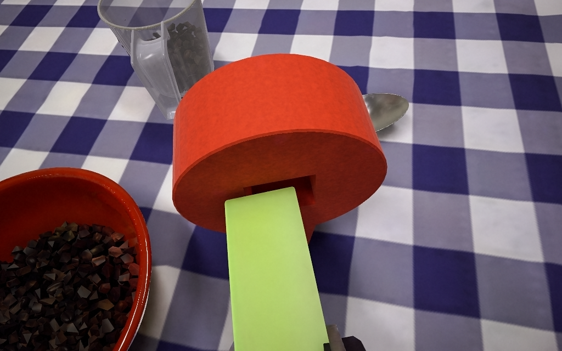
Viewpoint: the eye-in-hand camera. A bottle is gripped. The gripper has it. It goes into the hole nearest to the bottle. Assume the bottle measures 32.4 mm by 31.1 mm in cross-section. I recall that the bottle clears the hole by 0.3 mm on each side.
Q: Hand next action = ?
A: Swing the bottle's back end 5.4° away from the camera, pivoting on its leading end. Move the bottle 9 mm right and 3 mm towards the camera. Then slide it straight in.

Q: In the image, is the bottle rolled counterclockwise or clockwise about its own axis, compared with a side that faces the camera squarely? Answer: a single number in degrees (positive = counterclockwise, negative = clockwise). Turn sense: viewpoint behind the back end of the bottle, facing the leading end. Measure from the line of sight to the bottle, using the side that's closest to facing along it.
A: 4.9

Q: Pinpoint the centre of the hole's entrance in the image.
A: (282, 196)

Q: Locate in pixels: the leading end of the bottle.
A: (264, 207)

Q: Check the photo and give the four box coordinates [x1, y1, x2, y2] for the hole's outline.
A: [242, 174, 316, 214]

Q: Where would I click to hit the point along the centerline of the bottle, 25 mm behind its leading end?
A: (272, 255)

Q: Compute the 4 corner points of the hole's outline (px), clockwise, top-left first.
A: (242, 187), (315, 174), (316, 203), (254, 214)

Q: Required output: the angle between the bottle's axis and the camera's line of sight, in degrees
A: 59.8

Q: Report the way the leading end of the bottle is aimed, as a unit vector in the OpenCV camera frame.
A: [-0.16, -0.80, 0.58]

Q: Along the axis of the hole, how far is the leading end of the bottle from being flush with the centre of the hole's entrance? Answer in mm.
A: 3 mm

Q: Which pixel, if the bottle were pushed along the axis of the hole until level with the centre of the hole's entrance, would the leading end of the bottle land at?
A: (263, 201)

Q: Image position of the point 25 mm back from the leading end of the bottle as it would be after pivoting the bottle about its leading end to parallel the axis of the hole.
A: (271, 257)
